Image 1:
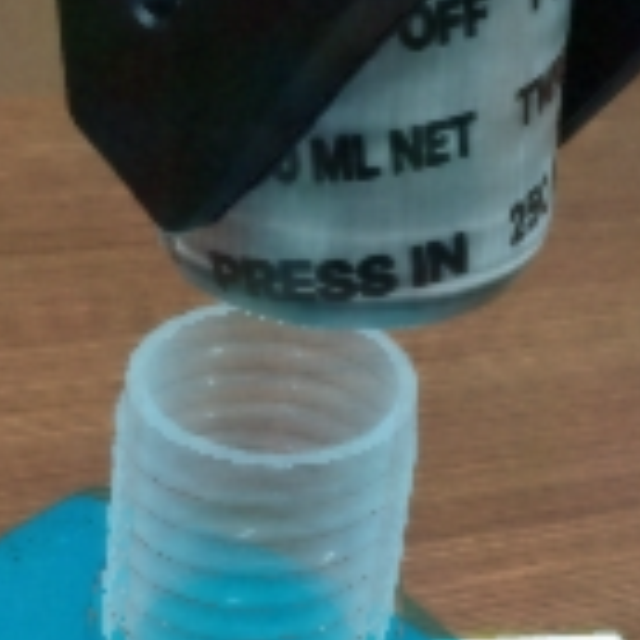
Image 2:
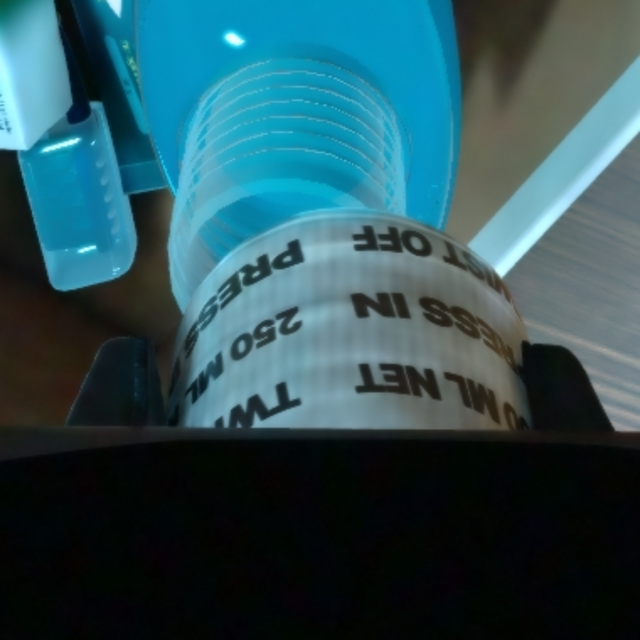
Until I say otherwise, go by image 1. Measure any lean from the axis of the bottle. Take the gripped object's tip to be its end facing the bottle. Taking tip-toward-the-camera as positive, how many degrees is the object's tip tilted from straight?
3 degrees
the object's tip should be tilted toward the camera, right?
no
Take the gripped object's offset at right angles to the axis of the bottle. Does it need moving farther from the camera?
No.
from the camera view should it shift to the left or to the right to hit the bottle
to the left
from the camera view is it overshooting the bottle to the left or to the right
to the right
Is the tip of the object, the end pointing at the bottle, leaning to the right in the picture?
Yes
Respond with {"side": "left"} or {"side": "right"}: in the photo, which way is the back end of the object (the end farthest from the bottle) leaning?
{"side": "left"}
